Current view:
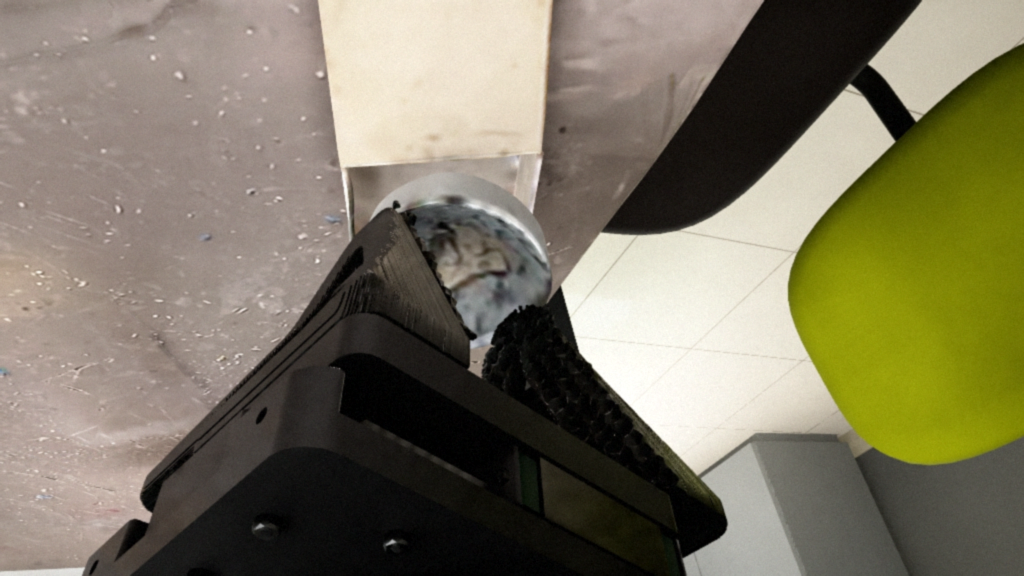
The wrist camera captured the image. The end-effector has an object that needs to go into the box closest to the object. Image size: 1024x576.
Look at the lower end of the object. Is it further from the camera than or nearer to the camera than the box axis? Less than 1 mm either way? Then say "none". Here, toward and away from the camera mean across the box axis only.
Nearer

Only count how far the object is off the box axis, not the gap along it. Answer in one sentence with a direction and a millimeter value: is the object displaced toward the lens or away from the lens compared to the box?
It is displaced 8.5 mm toward the lens.

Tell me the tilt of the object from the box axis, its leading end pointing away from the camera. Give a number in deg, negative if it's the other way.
11

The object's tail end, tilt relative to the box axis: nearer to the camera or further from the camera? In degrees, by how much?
Nearer, 11 degrees

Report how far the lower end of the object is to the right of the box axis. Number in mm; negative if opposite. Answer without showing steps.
3.8

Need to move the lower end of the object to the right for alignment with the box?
No
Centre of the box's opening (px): [442, 224]
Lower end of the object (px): [460, 246]
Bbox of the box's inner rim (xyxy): [346, 153, 537, 285]
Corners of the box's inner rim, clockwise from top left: [346, 166], [537, 153], [518, 270], [359, 285]
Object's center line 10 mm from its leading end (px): [457, 272]
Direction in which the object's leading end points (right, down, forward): [0.04, -0.71, 0.71]
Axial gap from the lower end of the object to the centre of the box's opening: 15.8 mm
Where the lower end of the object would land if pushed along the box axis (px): [452, 202]
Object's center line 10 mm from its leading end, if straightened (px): [466, 276]
